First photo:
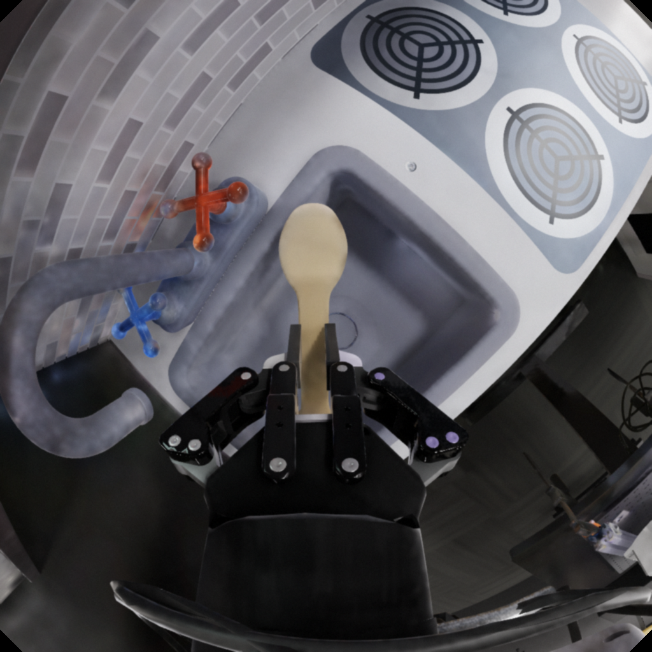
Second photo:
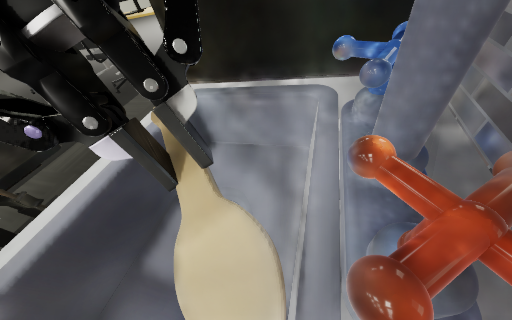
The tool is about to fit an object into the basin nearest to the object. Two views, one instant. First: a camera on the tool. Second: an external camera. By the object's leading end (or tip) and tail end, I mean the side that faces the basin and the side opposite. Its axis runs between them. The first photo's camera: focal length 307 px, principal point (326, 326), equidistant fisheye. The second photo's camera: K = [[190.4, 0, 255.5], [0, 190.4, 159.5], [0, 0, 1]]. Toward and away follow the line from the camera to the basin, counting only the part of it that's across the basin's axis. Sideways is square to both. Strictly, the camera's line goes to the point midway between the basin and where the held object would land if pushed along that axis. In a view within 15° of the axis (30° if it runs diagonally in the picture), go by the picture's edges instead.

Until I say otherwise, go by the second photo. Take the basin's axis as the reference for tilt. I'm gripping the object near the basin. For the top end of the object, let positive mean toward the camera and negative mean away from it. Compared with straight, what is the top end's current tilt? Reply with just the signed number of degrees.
5.6
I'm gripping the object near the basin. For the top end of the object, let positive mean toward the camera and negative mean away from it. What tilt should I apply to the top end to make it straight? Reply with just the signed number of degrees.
-5.6
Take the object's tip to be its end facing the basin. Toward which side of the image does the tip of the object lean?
Right
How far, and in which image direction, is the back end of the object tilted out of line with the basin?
13.0° to the left
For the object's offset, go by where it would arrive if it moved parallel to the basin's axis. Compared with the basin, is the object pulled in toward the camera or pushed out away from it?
Pulled in
